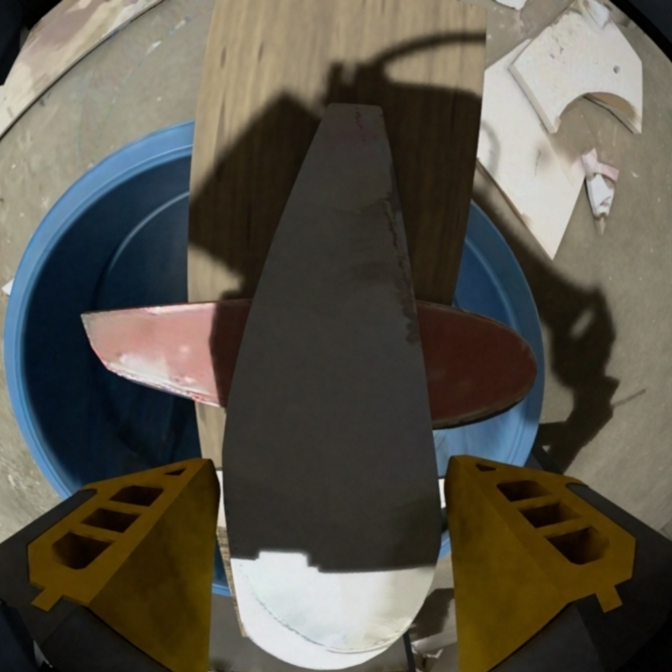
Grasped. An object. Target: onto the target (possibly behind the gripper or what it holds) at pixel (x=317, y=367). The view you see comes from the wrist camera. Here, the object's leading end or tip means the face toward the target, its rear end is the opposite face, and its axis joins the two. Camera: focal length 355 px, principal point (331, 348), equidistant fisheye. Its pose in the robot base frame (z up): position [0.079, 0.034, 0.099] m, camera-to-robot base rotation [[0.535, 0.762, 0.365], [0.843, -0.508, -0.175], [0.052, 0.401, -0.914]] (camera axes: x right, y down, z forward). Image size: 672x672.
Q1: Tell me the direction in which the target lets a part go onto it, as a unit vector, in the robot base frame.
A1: [0.00, 0.00, -1.00]
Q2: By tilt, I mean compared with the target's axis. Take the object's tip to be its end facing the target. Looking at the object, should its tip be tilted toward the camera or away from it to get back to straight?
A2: toward
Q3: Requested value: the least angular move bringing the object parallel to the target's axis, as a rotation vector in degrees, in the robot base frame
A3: [7, 17, 0]
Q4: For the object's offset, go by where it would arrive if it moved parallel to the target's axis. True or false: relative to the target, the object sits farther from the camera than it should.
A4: True
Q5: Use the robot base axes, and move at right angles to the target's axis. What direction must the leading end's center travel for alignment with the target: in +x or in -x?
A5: -x
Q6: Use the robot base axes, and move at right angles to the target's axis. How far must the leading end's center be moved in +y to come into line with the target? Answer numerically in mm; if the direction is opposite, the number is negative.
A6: -0.7
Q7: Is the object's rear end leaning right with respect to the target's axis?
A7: No
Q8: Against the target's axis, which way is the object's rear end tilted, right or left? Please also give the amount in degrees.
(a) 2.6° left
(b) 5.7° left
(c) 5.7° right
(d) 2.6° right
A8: a
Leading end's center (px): (337, 461)
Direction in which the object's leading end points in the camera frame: [0.01, -0.10, 0.99]
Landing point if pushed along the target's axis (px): (329, 380)
